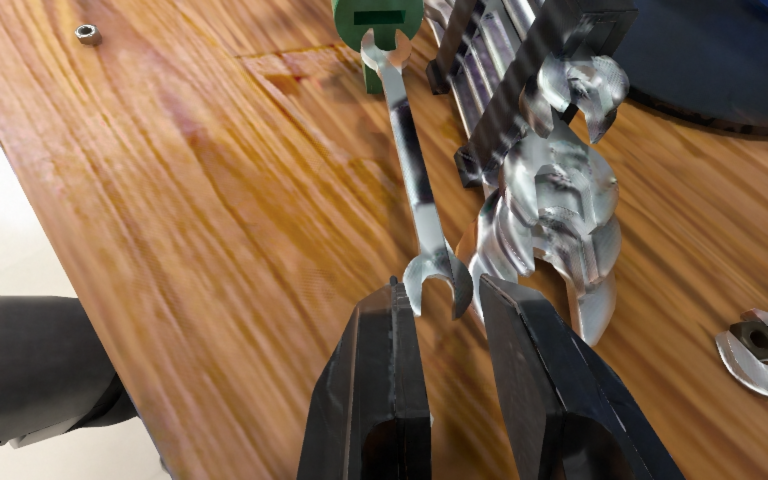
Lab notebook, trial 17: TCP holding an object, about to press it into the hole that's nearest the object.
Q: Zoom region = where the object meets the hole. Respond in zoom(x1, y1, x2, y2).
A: zoom(210, 0, 470, 260)
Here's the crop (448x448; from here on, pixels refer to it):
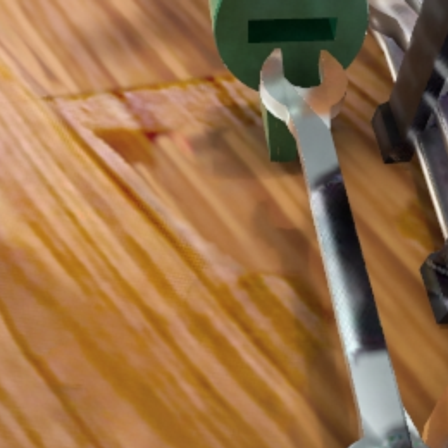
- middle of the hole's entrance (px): (292, 30)
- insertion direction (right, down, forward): [-0.15, -0.89, 0.44]
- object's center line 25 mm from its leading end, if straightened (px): (318, 145)
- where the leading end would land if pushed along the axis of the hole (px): (291, 30)
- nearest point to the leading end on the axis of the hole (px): (298, 56)
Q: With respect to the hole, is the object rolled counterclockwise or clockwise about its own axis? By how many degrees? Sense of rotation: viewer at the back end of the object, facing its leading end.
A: 2° clockwise
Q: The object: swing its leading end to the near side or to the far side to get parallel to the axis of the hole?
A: far side
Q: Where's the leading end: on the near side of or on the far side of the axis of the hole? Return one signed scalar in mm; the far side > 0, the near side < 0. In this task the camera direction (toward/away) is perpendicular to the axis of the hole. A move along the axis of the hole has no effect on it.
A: -0.1
